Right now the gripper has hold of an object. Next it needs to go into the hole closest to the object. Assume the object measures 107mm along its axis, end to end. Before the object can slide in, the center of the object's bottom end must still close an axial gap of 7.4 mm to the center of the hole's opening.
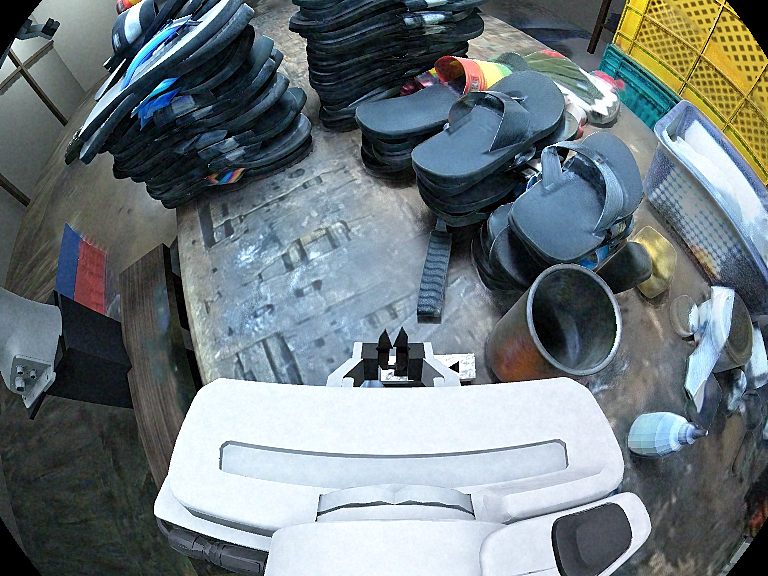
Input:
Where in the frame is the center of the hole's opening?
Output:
(408, 369)

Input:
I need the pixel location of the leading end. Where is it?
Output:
(391, 367)

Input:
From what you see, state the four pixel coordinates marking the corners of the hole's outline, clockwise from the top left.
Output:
(394, 362), (421, 361), (422, 375), (395, 376)

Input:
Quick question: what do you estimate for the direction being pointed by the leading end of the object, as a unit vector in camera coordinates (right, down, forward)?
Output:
[0.02, 0.43, 0.90]

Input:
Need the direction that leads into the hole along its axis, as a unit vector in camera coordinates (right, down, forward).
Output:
[0.08, 0.37, 0.92]

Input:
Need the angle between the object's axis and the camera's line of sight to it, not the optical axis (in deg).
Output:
11

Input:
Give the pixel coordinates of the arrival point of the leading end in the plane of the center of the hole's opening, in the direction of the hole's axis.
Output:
(392, 369)

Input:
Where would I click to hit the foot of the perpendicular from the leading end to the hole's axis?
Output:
(408, 367)

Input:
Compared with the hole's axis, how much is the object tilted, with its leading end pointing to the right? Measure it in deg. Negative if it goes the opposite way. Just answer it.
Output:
-3

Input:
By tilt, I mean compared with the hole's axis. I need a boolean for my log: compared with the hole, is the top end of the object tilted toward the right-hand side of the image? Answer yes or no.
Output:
yes

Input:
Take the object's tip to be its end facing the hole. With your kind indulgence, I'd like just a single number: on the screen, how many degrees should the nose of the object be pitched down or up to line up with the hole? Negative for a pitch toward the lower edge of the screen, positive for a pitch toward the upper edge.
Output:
+3°
